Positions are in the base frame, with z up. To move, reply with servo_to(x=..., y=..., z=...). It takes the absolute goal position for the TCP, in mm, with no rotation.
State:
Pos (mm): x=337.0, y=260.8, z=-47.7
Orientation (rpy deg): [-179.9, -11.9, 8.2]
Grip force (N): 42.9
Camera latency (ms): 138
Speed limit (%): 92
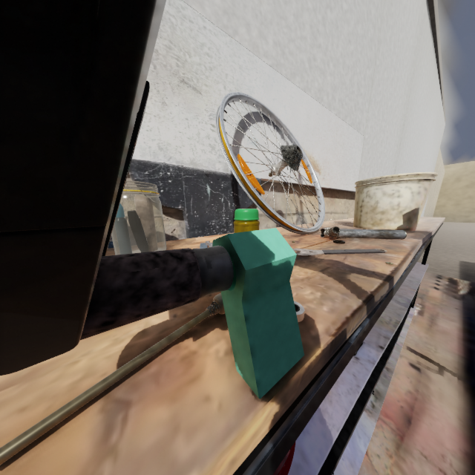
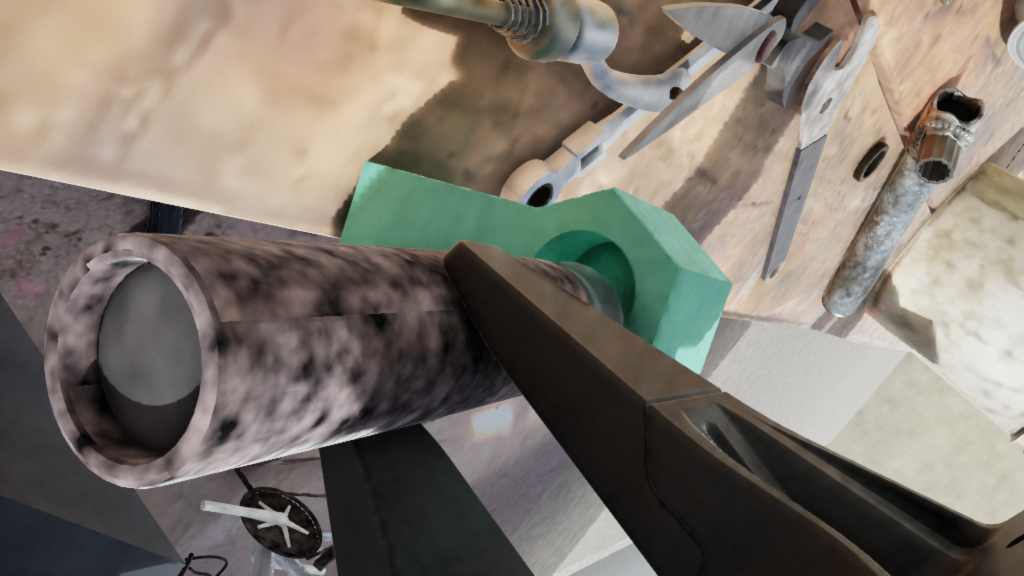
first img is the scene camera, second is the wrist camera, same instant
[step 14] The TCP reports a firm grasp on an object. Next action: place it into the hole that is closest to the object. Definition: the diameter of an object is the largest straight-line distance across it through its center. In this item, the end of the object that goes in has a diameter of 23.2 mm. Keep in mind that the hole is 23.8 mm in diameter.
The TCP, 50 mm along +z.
servo_to(x=337.0, y=260.8, z=2.3)
